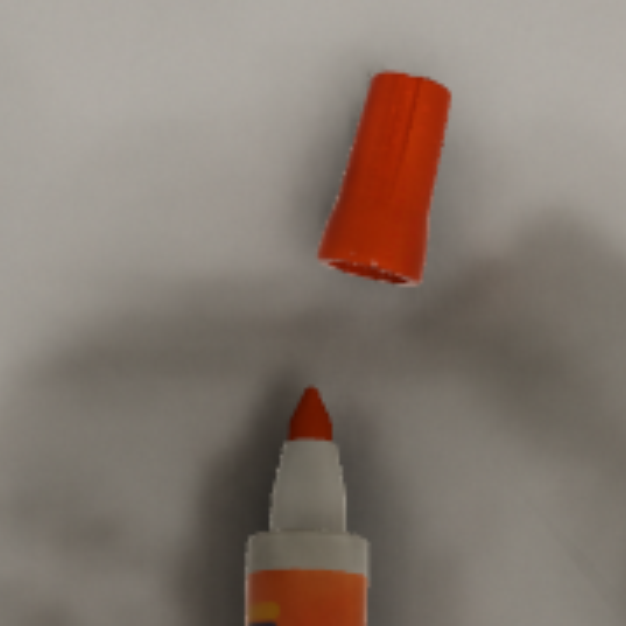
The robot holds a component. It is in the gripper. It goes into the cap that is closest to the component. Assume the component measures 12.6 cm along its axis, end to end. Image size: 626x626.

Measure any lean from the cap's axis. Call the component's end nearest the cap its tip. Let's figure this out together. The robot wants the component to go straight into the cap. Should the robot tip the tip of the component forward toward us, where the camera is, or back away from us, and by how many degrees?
Forward toward us, 15 degrees.
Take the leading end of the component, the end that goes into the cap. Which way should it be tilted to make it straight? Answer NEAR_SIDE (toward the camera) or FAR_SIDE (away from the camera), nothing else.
NEAR_SIDE
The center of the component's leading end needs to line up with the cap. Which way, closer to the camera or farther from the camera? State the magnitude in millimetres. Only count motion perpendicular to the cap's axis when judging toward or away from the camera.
Hard to tell from this view: somewhere between 16 mm closer and 0 mm. A closer look or another angle would help.
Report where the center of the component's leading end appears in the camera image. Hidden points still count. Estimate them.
(311, 385)
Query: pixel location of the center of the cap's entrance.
(368, 272)
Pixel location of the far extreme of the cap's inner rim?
(366, 277)
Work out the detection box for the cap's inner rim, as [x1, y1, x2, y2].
[328, 261, 407, 283]
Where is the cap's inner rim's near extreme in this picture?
(369, 267)
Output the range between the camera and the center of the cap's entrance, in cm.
18.0 cm
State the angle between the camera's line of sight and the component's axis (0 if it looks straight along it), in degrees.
73
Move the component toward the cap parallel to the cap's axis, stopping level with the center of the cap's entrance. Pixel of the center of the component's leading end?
(339, 267)
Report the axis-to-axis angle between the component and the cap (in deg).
19
